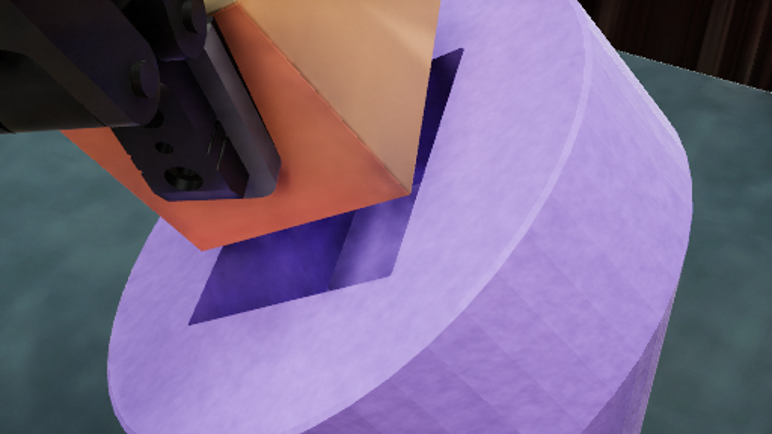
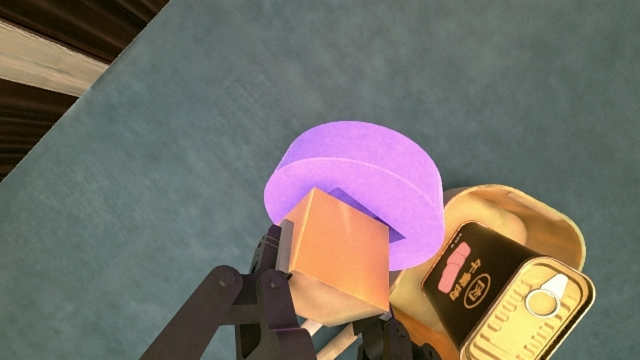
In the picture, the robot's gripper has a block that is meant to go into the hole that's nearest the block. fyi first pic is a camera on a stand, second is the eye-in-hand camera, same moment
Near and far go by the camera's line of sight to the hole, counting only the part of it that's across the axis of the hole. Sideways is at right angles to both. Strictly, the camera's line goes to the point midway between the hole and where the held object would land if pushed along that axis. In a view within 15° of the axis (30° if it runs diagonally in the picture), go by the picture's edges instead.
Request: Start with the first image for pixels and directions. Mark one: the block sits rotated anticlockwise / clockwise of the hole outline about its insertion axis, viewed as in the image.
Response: anticlockwise
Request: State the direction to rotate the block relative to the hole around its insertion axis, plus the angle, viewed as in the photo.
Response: clockwise, 4°
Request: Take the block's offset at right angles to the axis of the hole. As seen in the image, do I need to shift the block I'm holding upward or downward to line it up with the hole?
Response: downward
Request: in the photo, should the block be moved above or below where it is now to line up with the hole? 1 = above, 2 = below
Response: 2
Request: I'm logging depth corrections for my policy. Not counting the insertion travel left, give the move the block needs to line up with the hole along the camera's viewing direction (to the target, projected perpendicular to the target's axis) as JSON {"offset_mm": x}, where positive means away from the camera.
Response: {"offset_mm": -8}
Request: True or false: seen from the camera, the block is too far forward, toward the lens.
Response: False
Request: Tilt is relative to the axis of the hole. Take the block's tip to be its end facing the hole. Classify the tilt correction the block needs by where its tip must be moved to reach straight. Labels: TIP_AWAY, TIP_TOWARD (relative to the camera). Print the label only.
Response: TIP_TOWARD
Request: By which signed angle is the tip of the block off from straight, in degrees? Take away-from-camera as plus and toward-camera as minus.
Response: +8°
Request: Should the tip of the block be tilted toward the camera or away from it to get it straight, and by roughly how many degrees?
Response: Toward the camera, 8°
